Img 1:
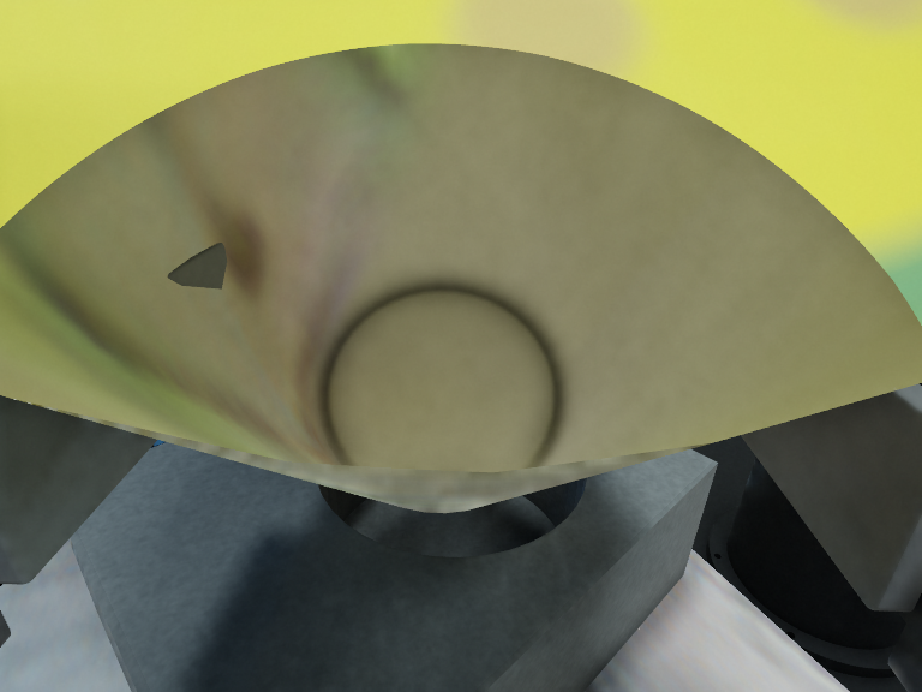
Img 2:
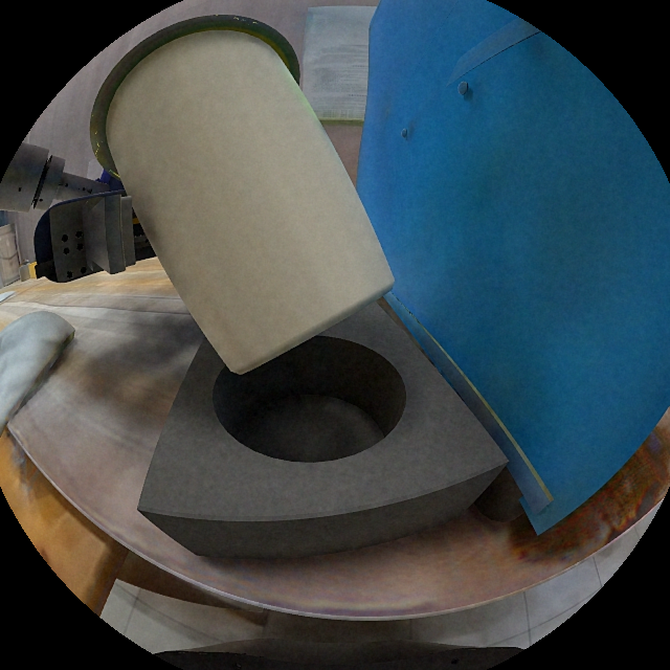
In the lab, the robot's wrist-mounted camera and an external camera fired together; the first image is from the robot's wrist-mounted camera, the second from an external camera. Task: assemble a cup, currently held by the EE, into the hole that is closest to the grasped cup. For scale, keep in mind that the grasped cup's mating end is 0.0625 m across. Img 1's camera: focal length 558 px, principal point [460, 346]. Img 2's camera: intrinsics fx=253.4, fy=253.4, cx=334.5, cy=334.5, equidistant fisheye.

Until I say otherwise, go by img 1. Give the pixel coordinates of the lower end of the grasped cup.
[441, 388]
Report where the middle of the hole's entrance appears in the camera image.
[452, 451]
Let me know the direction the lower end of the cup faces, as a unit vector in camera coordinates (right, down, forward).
[-0.04, 0.42, 0.91]
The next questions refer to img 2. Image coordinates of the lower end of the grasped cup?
[315, 330]
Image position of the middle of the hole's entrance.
[309, 380]
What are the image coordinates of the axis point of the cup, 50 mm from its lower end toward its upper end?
[243, 197]
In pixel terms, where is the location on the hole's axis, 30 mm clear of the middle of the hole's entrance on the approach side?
[309, 291]
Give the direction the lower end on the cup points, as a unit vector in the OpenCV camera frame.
[0.48, 0.87, 0.09]
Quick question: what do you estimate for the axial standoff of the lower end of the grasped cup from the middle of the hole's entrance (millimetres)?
17.2 mm
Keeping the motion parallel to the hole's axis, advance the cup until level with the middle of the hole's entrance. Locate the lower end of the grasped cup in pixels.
[314, 376]
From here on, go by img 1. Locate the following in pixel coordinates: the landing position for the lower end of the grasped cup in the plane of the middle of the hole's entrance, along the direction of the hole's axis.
[440, 450]
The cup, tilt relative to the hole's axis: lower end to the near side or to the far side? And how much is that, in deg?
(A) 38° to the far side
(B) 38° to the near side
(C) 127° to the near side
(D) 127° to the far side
A
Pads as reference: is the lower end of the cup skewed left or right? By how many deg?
Left, 3°
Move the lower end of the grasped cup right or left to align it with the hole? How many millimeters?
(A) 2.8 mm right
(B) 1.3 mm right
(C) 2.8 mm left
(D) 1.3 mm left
A
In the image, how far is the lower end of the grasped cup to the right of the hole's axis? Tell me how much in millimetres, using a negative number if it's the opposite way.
-2.8
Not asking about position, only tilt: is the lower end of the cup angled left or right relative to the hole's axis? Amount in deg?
0°
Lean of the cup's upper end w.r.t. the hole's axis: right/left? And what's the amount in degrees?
0°
